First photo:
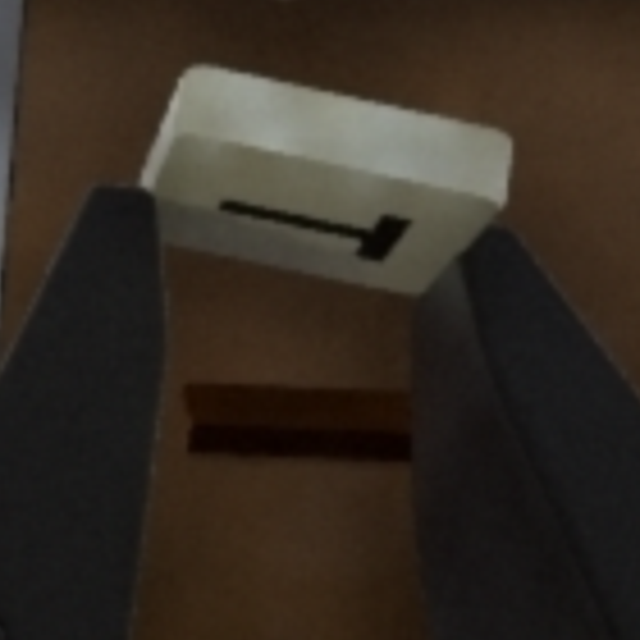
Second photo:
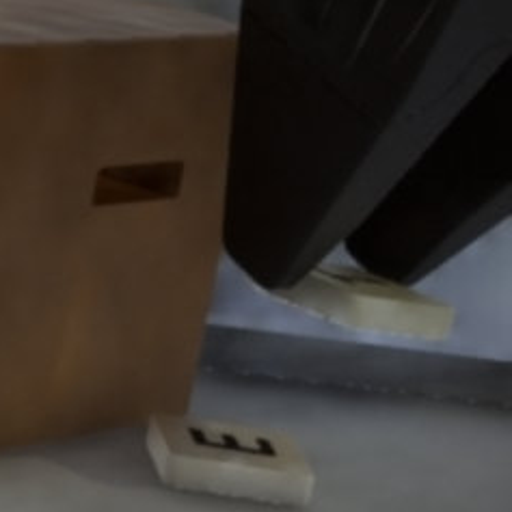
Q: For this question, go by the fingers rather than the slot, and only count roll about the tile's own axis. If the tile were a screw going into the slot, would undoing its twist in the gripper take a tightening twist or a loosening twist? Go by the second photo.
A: It would take a loosening twist of 7 degrees.
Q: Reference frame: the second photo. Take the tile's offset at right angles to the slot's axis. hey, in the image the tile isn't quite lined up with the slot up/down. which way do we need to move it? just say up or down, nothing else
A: up
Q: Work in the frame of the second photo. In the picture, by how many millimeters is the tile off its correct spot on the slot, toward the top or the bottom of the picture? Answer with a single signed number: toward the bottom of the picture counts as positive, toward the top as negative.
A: +4.6 mm
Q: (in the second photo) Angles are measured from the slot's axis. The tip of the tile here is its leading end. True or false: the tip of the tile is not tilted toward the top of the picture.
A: False
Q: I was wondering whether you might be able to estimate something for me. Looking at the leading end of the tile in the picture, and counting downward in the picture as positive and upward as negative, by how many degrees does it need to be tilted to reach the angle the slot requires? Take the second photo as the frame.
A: +2°
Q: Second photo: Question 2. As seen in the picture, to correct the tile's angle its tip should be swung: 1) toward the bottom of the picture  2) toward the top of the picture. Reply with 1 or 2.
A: 1
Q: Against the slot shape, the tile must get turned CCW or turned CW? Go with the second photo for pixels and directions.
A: CCW
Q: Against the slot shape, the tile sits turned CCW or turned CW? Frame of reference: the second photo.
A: CW
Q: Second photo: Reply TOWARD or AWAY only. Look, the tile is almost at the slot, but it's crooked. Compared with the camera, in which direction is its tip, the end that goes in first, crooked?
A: AWAY
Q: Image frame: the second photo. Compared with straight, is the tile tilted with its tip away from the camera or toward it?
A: It's tilted with its tip away from the camera.
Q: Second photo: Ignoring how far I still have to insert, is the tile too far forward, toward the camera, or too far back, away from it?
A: It's too far back.
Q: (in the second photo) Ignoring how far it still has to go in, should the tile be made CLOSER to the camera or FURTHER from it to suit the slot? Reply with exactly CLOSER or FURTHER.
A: CLOSER
